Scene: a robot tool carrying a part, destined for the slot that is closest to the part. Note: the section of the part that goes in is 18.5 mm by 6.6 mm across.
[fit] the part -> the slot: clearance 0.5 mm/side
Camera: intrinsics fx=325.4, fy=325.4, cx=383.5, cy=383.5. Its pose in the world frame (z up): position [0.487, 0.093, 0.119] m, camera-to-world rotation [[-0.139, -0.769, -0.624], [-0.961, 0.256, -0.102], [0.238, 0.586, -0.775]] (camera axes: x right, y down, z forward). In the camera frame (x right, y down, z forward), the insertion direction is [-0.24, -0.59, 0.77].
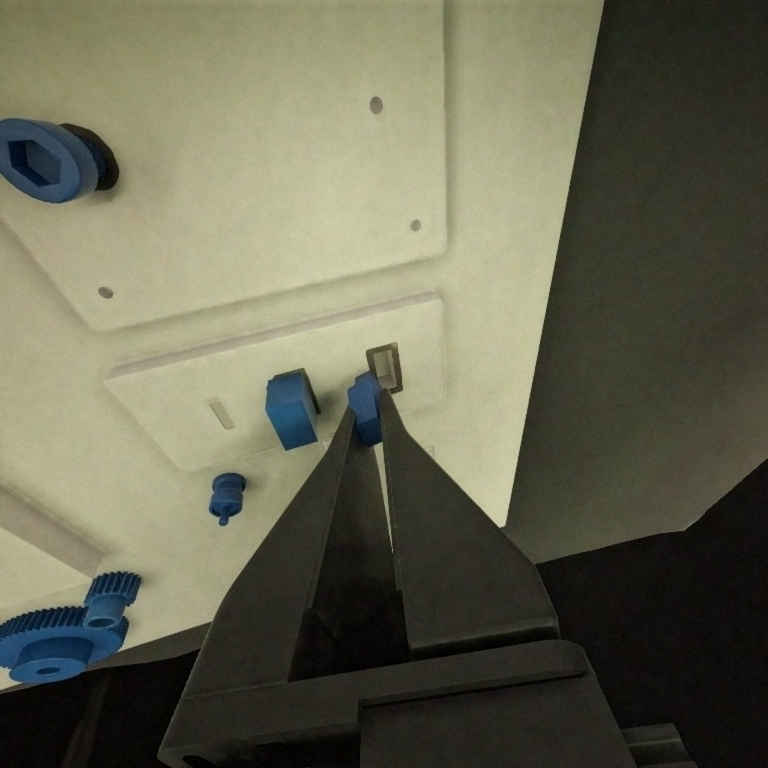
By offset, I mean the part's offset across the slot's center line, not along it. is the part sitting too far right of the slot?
no
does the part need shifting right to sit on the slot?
yes
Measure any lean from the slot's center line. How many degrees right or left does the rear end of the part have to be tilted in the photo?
11° right.
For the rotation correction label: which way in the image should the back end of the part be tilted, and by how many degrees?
Right, 11°
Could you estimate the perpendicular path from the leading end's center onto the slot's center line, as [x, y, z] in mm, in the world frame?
[4.1, -6.3, 0.0]
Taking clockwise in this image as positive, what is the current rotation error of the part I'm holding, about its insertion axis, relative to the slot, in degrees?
-20°
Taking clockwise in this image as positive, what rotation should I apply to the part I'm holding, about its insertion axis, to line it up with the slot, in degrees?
+20°
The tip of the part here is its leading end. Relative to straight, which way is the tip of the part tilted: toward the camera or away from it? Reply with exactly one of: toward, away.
away
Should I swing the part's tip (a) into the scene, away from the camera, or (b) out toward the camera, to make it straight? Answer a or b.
b
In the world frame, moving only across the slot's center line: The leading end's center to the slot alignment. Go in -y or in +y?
-y
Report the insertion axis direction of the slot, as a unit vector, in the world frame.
[0.00, 0.00, -1.00]
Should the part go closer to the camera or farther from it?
Closer
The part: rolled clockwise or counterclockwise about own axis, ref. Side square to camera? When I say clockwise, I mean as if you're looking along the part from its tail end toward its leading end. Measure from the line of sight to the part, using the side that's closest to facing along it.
Counterclockwise
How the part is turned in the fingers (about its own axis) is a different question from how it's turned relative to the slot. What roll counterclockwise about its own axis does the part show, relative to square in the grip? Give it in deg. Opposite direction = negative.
+11
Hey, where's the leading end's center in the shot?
x=375, y=391
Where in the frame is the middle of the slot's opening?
x=385, y=371
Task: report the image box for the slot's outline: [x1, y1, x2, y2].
[372, 349, 397, 392]
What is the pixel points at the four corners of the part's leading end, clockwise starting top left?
x=355, y=377, x=370, y=369, x=393, y=405, x=379, y=412
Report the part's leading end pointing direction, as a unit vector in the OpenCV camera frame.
[0.01, -0.49, 0.87]
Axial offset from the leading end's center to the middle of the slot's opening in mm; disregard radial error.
5.3 mm
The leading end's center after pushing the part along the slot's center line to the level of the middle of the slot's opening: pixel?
x=372, y=383
